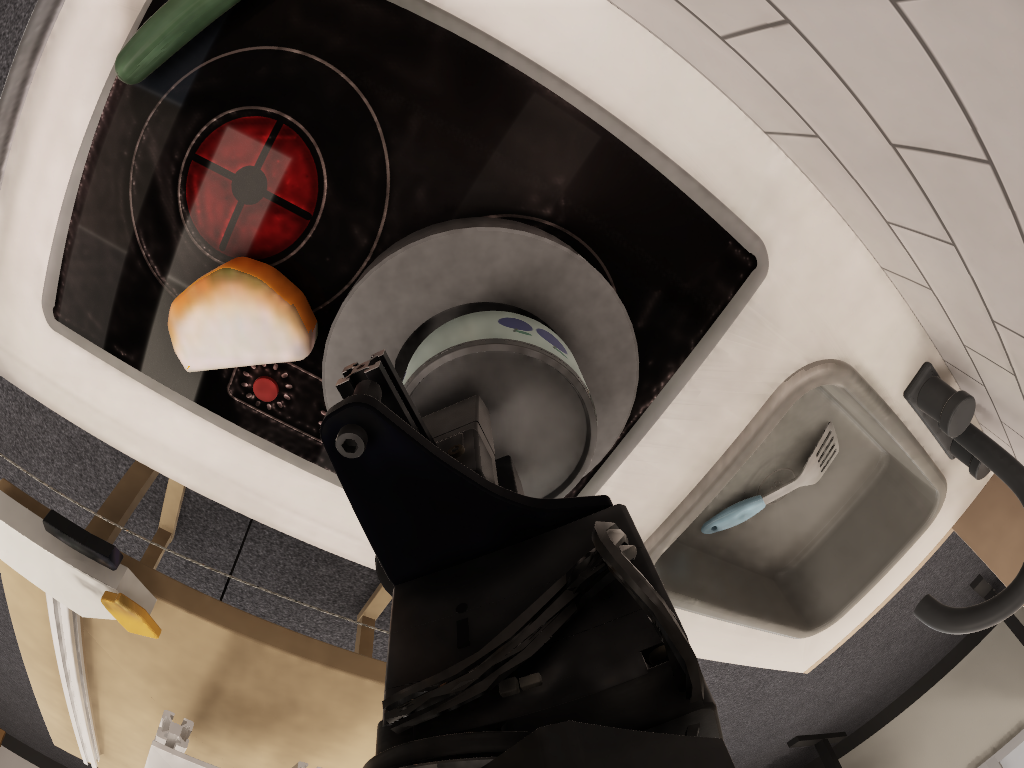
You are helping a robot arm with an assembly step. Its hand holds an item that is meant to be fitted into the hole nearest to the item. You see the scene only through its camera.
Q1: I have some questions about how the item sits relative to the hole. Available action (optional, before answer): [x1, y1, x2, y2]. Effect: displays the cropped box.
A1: [350, 210, 670, 530]
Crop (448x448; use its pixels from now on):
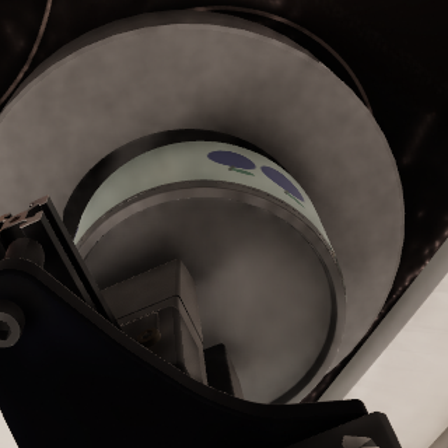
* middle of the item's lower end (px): (199, 262)
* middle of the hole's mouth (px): (186, 253)
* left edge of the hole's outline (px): (60, 273)
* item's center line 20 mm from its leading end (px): (201, 301)
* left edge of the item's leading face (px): (76, 279)
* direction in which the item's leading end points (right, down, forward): [-0.05, -0.42, 0.91]
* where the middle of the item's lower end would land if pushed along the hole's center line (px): (198, 254)
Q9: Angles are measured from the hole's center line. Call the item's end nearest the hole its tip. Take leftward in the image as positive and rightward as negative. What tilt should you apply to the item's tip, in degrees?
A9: 3°
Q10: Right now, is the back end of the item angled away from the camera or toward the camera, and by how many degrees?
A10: Toward the camera, 2 degrees
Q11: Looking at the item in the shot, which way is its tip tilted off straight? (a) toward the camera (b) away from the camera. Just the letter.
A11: b
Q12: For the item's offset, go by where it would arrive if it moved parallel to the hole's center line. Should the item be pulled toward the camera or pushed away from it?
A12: pulled
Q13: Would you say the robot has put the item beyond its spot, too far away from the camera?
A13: Yes
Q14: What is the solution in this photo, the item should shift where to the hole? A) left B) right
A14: A
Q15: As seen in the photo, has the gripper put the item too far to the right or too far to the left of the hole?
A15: It has put it too far to the right.
